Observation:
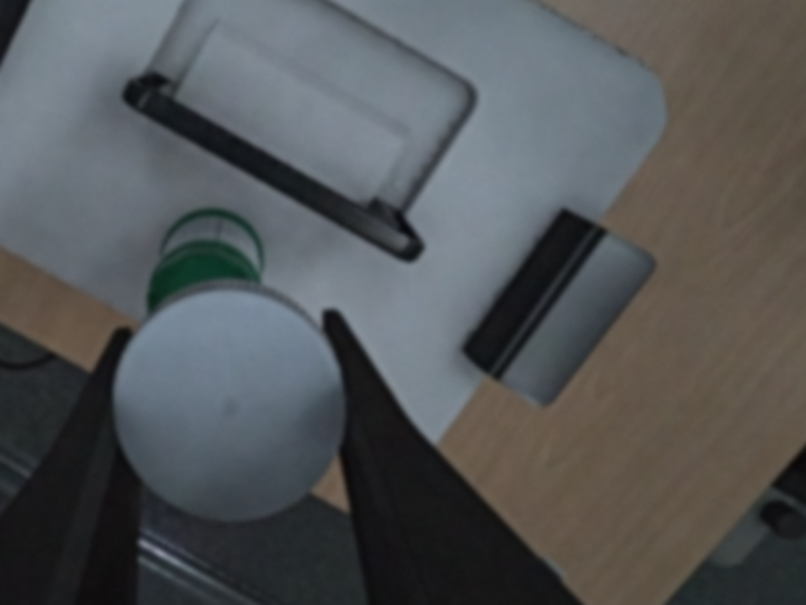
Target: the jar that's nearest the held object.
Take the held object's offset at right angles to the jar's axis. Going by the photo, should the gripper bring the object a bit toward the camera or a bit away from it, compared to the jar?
A bit away from the camera, 12.8 mm.
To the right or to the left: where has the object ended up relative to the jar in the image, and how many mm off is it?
To the right, 8.0 mm
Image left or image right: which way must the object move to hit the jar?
Image left
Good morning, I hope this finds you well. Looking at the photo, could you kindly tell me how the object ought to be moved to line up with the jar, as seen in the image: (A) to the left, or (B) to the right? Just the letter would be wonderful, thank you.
A
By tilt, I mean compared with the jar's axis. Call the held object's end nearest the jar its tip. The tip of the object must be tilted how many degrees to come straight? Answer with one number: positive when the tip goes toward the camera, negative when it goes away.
+10°
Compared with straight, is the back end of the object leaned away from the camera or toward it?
Toward the camera
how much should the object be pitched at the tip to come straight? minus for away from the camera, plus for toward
+10°
